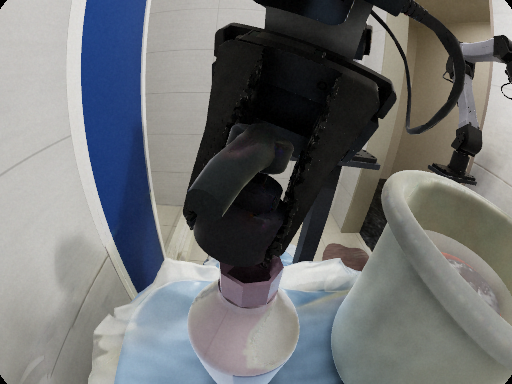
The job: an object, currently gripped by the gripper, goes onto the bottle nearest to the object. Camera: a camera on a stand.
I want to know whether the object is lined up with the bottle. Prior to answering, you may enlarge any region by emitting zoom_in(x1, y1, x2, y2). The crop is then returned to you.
zoom_in(140, 90, 380, 330)
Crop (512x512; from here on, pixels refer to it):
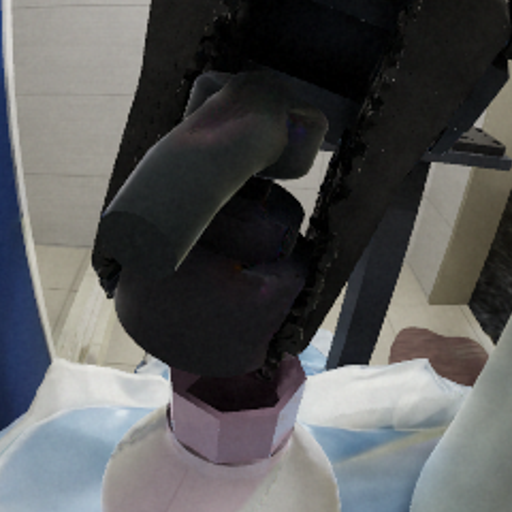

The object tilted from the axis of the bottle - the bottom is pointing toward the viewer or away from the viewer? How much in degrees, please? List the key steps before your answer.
If it were straight, the object would be seen about 49° from end-on
It's seen about 52° from end-on
Its top leans 52 - 49 = 3° away from the viewer, so its bottom points toward the viewer
So: toward, 3°

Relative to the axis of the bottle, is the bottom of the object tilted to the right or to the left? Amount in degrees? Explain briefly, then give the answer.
Bottom at (198, 312)
30 mm back along its center line: (253, 159)
If it were straight, that would be at (205, 153)
The difference has a component of 48.1 px to the right
At about 6.8 px/mm, that's 48.1 / 6.8 = 7.1 mm
Its top leans asin(7.1 / 30) = 14° that way, so its bottom points to the left
So: left, 14°

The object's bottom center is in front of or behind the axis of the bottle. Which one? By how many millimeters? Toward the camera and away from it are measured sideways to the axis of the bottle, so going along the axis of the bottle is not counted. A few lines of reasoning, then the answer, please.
Bottom at (198, 312), bottle at (236, 364)
Gap along the axis ≈ 6.7 mm
Pushed straight on, it lands at (197, 339)
Its miss has a component of 22.6 px away from the viewer
Scale that way ≈ 3.85 px/mm
Offset = 22.6 / 3.85 = 5.9 mm
So: behind, 5.9 mm
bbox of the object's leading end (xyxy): [113, 261, 278, 377]
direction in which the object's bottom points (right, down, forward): [-0.32, 0.85, 0.42]
